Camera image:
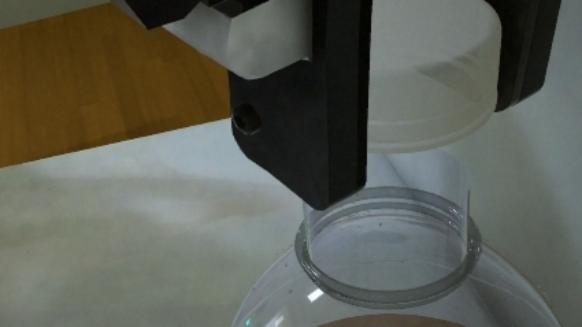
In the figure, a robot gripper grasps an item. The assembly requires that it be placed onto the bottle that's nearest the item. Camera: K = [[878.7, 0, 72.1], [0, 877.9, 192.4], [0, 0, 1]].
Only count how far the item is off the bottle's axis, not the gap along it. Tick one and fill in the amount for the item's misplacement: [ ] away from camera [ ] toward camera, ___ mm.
Away from camera, 1 mm

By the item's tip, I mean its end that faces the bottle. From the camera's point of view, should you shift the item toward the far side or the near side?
The near side

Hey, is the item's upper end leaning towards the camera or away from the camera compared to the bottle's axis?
towards

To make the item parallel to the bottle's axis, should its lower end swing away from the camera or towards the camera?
towards
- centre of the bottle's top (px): (384, 235)
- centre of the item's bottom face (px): (388, 96)
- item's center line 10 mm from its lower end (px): (390, 36)
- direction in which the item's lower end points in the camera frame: [0.19, 0.78, 0.60]
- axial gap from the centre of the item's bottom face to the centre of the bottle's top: 25 mm
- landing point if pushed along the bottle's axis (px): (393, 231)
